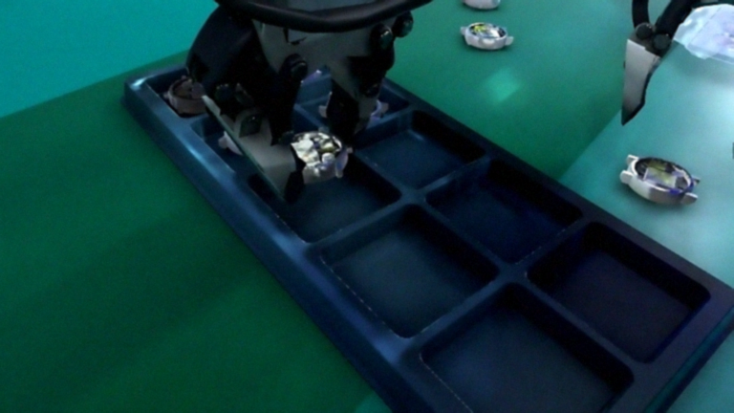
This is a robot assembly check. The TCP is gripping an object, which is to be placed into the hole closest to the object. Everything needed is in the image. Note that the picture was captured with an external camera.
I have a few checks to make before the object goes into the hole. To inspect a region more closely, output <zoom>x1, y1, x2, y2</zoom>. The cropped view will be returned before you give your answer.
<zoom>180, 0, 480, 300</zoom>
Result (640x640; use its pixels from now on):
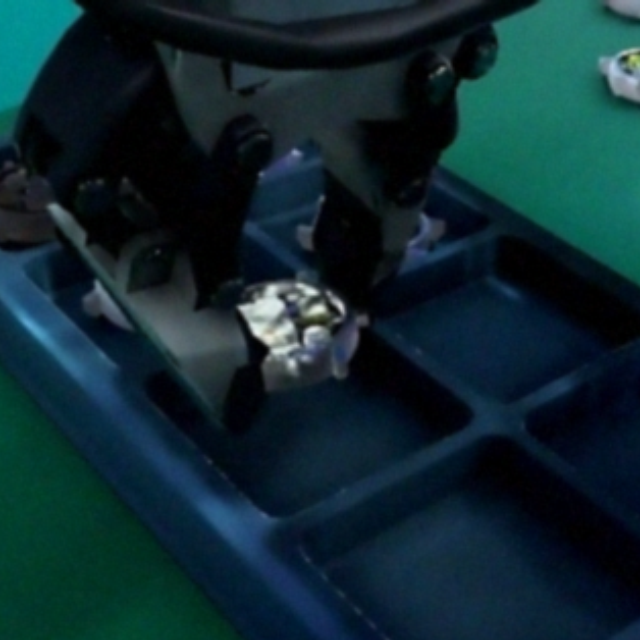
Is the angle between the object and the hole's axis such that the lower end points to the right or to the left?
Right
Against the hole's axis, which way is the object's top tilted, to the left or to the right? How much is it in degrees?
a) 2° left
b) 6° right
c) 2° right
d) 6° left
d
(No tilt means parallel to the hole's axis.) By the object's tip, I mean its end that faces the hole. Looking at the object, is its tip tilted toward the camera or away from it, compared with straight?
toward
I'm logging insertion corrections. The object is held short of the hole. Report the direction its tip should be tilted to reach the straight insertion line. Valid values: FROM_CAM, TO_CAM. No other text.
FROM_CAM
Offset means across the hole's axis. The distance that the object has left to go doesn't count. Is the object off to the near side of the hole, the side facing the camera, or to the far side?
far
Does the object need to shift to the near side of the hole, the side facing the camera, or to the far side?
near
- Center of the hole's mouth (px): [307, 400]
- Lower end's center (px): [284, 350]
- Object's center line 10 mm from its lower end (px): [280, 316]
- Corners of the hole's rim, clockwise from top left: [132, 382], [333, 301], [483, 417], [274, 525]
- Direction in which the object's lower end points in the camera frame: [0.05, 0.77, 0.64]
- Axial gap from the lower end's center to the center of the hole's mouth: 8.6 mm
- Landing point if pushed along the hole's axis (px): [285, 377]
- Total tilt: 6°
